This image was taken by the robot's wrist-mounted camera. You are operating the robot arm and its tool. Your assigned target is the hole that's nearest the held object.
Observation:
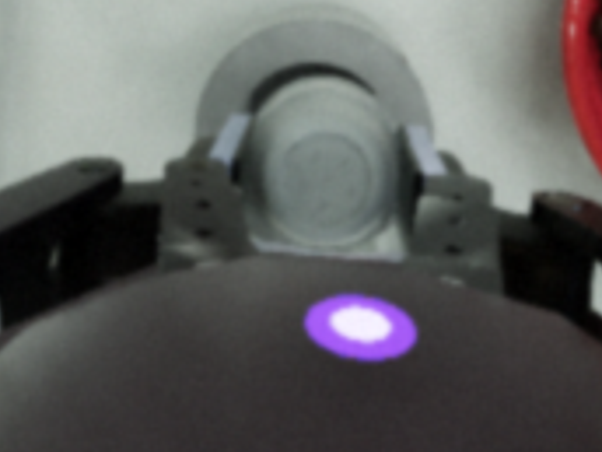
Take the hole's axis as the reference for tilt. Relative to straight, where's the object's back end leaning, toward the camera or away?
It's leaning toward the camera.
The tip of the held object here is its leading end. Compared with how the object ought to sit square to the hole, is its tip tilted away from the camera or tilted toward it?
Away from the camera
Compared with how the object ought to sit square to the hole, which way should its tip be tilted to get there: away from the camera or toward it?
Toward it
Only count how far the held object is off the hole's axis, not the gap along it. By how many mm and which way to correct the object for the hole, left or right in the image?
3.5 mm left
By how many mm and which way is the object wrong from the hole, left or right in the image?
3.5 mm right
